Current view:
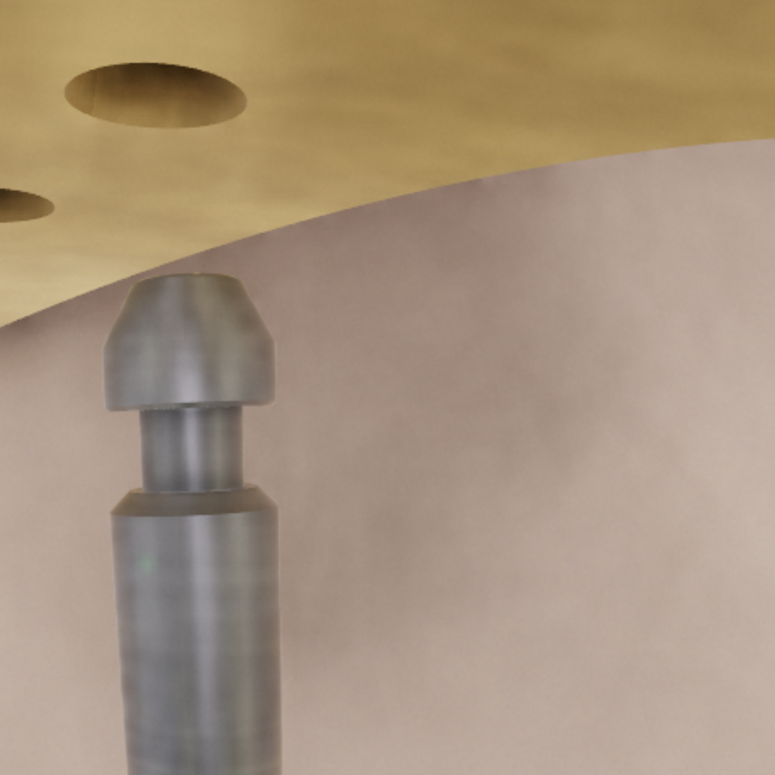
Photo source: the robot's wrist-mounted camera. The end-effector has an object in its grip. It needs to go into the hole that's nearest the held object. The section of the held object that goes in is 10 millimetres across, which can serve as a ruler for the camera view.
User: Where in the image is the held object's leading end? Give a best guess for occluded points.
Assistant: [186, 279]

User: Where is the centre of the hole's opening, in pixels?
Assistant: [155, 97]

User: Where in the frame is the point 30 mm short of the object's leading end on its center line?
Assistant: [204, 761]

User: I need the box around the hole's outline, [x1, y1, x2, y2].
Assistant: [64, 62, 247, 128]

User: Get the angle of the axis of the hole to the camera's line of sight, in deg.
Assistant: 67°

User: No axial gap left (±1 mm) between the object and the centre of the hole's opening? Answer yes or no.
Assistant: No

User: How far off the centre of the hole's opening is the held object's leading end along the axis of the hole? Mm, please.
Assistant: 12.9 mm

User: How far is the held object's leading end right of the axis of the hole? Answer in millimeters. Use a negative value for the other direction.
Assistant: 2.9

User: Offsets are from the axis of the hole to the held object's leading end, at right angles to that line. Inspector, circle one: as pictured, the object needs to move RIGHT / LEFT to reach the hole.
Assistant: Left

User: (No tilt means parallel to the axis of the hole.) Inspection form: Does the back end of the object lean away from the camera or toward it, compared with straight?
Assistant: The back end leans 5° away from the camera.

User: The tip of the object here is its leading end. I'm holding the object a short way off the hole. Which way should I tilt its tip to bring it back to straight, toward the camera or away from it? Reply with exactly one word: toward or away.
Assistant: away

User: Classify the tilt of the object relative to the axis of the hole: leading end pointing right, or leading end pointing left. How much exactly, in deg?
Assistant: Left, 7°

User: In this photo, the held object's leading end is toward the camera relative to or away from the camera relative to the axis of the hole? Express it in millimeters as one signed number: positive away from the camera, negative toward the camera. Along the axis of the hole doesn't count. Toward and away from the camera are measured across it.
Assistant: -2.7

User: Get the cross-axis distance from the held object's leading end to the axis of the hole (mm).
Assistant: 4.0 mm
